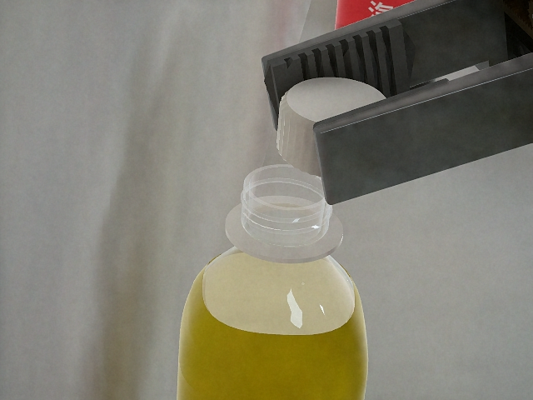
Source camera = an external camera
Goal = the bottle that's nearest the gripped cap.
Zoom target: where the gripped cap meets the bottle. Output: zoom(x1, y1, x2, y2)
zoom(230, 60, 490, 320)
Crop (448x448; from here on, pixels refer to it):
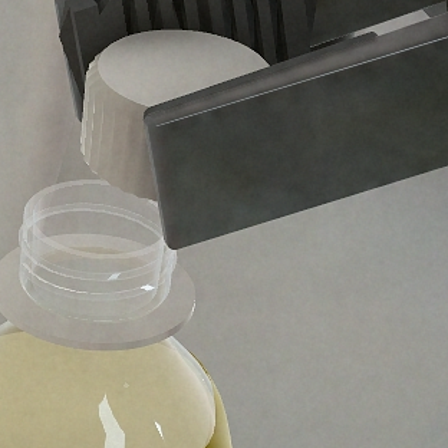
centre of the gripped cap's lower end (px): [176, 156]
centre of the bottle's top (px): [100, 218]
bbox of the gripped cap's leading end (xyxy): [80, 109, 273, 206]
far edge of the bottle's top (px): [104, 180]
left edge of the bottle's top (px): [23, 210]
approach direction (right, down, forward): [-0.07, 0.85, 0.52]
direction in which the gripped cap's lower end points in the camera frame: [-0.06, 0.85, 0.52]
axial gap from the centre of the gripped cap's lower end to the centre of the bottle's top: 20.3 mm
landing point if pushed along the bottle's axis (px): [165, 266]

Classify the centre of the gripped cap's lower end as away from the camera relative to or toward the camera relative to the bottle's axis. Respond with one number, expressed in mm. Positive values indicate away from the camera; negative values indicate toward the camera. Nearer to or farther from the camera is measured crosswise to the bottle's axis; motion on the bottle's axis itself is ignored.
-12.9

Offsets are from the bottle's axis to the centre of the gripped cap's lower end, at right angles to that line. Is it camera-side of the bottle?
Yes.

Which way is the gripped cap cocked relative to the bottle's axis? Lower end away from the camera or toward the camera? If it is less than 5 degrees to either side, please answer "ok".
ok

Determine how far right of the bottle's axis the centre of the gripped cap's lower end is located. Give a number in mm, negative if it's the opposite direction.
11.2
